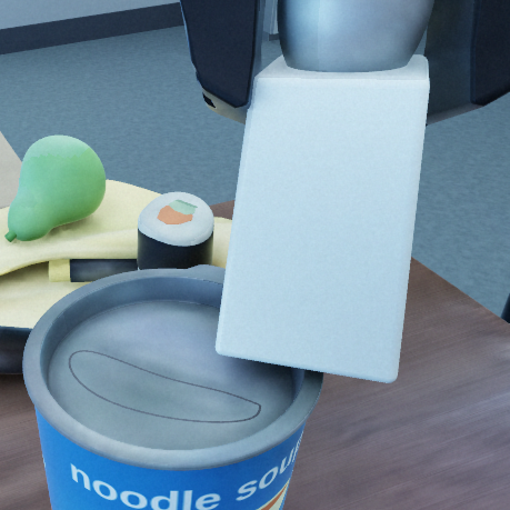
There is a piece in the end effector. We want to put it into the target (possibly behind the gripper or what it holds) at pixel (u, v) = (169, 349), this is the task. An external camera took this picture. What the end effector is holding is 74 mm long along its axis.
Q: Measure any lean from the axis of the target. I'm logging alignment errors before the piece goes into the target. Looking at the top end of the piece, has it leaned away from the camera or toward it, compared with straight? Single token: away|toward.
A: away
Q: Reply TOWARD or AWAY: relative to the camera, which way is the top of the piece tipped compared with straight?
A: AWAY
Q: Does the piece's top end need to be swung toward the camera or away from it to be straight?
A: The top end needs to be swung toward the camera.
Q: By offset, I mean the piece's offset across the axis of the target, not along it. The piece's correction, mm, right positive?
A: -30 mm
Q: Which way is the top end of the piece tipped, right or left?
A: It's tipped left.
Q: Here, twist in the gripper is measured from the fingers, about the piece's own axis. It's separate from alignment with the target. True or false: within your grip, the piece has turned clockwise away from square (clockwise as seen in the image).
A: True
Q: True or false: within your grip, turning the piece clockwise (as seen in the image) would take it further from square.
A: True
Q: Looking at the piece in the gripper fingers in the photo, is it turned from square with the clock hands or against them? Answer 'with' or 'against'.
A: with
